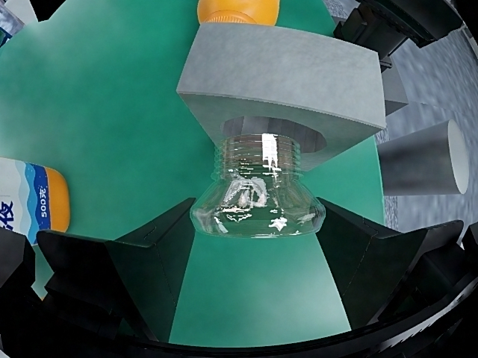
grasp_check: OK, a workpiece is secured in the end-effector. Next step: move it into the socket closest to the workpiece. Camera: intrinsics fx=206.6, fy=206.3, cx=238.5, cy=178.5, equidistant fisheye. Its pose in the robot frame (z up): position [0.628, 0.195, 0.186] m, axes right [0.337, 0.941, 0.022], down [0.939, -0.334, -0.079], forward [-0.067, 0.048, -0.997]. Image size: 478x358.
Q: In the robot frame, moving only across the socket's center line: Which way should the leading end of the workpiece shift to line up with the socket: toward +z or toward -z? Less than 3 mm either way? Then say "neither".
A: neither
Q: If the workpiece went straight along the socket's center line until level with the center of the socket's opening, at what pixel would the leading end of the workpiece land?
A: (259, 136)
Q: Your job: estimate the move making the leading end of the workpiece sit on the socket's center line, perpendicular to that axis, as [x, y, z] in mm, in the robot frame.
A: [3.6, 6.2, 1.9]
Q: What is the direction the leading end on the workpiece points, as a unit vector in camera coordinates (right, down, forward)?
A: [0.00, -0.99, 0.15]
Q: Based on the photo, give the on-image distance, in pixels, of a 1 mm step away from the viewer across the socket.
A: 0.6
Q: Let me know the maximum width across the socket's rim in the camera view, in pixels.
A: 108 px
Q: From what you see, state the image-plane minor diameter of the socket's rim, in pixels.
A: 34 px
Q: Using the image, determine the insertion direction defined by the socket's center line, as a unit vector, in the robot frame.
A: [-0.87, 0.50, 0.00]
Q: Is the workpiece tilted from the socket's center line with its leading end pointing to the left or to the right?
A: Left
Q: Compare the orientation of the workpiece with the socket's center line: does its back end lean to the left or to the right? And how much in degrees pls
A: Right, 10°
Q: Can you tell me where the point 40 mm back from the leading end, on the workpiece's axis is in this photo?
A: (257, 226)
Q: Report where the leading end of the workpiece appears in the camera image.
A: (257, 147)
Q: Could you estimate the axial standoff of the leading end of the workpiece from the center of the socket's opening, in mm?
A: 6 mm
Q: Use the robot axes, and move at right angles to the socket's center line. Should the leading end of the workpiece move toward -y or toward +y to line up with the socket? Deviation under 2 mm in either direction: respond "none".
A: +y
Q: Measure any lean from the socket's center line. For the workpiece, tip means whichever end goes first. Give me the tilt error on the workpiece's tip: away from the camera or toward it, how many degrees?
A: Away from the camera, 3°
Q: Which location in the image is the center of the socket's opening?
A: (273, 138)
